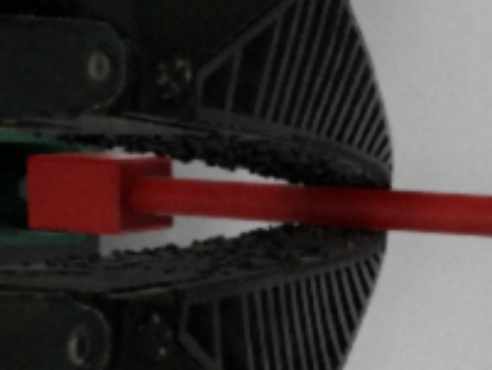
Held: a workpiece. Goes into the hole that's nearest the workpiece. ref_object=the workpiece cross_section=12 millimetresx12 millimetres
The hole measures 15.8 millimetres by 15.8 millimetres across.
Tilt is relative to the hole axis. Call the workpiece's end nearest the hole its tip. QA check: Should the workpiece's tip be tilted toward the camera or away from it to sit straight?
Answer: The tip should be tilted 5° away from the camera.
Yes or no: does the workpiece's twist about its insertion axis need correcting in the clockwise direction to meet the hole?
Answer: Yes
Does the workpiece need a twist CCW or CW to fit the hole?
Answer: It needs a 5° twist CW.
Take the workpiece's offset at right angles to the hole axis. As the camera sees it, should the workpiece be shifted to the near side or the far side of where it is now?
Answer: the far side
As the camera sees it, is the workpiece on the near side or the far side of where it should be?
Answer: the near side
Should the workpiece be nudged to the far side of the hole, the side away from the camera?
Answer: Yes
